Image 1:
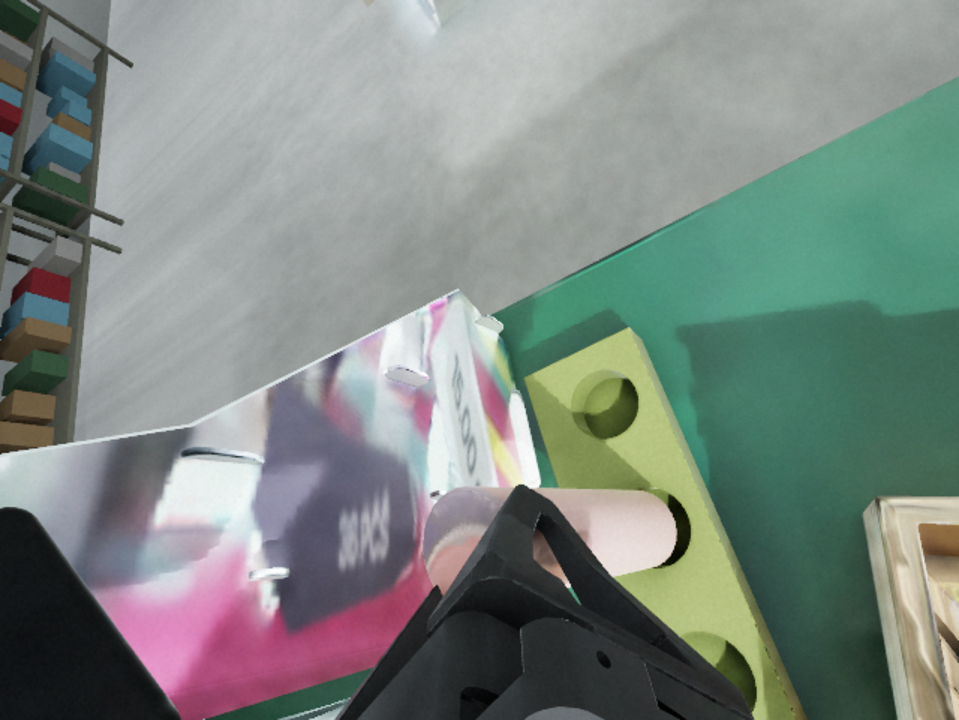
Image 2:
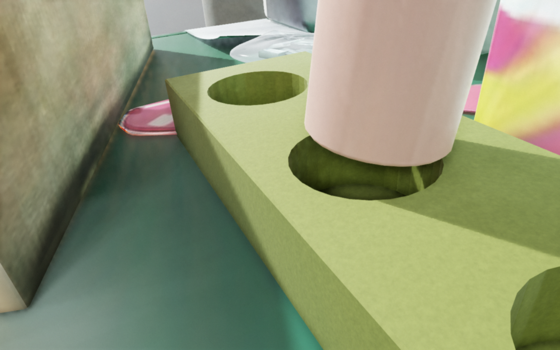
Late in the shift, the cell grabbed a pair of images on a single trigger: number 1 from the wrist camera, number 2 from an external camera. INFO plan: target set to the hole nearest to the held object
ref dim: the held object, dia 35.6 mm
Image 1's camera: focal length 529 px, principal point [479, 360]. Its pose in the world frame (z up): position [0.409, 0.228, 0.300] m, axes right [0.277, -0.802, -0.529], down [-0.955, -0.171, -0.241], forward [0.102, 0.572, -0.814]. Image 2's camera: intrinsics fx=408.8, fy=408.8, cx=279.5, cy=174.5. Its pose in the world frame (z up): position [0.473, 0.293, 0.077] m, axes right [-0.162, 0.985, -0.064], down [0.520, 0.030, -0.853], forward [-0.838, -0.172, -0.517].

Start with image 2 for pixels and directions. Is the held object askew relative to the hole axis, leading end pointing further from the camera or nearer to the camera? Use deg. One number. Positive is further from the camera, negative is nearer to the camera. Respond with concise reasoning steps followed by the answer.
If it were straight, the held object would be seen about 64° from end-on
It's seen about 69° from end-on
Its rear end leans 69 - 64 = 5° further from the camera, so its leading end points nearer to the camera
So: -5
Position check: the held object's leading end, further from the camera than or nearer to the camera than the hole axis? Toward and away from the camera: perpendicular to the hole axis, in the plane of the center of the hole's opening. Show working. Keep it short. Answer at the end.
Image 2: leading end at [375, 135], hole at [363, 157]
Image 1: leading end at [640, 528], hole at [650, 526]
Let g be the gap along the axis, d the offset away from image 2's camera, and s the offset to the right in image 2
s ≈ 2.7 mm
In image 2 it looks 5.5 mm out along the axis: 0.88 g + 0.48 d - 0.01 s = 5.5
In image 1 it looks 0.4 mm across the axis (down is positive): 0.9 d - 0.43 s = 0.4
Solving: g = 5.3 mm, d = 1.7 mm
So: Further
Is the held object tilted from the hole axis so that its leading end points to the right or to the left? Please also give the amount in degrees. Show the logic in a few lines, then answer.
Leading end at [375, 135]
20 mm back along its center line: [392, 53]
If it were straight, that would be at [380, 54]
The difference has a component of 11.7 px to the right
At about 4.6 px/mm, that's 11.7 / 4.6 = 2.5 mm
Its rear end leans asin(2.5 / 20) = 7° that way, so its leading end points to the left
So: Left, 7°
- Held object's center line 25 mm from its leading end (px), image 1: [617, 530]
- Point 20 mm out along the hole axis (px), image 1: [638, 527]
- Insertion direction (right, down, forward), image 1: [0.53, 0.24, 0.81]
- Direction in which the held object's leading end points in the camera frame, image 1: [0.65, 0.19, 0.74]
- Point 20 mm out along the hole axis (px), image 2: [366, 80]
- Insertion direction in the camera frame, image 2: [0.06, 0.85, 0.52]
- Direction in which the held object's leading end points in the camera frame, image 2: [-0.08, 0.88, 0.47]
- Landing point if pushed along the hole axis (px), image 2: [374, 154]
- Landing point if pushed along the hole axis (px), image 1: [643, 528]
